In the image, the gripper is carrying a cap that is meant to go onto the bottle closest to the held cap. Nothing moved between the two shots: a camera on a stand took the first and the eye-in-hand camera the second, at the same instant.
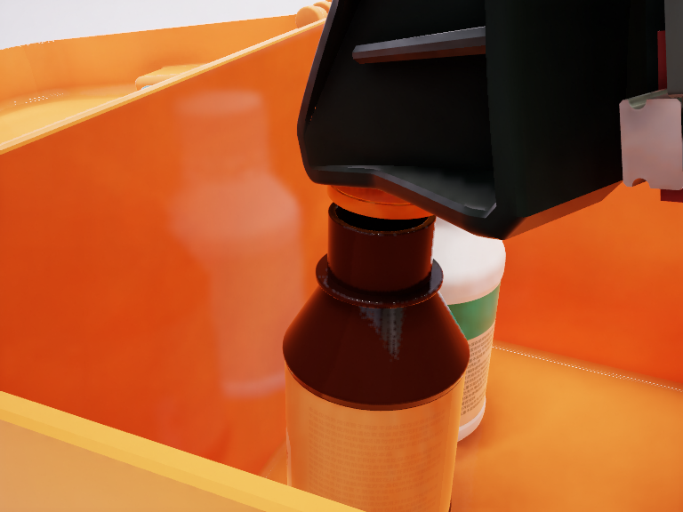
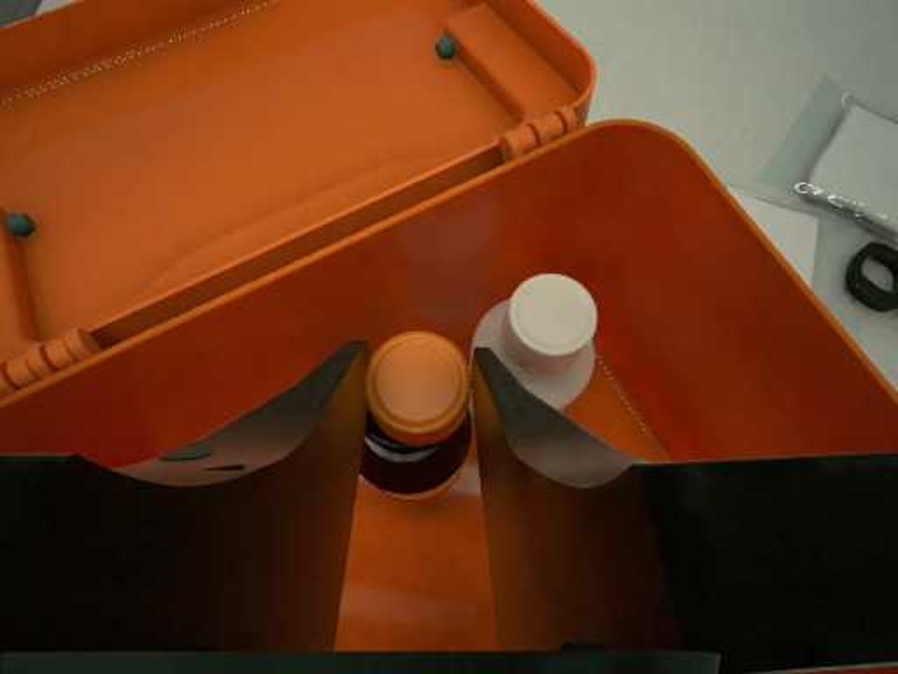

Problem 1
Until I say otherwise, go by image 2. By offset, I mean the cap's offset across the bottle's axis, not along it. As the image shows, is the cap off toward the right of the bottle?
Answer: Yes
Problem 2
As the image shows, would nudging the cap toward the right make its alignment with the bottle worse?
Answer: Yes
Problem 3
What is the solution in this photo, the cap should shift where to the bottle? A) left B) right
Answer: A
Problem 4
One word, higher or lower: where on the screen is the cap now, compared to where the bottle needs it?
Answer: higher
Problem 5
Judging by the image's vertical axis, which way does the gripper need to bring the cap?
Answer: Down
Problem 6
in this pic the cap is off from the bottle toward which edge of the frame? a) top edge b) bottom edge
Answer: a
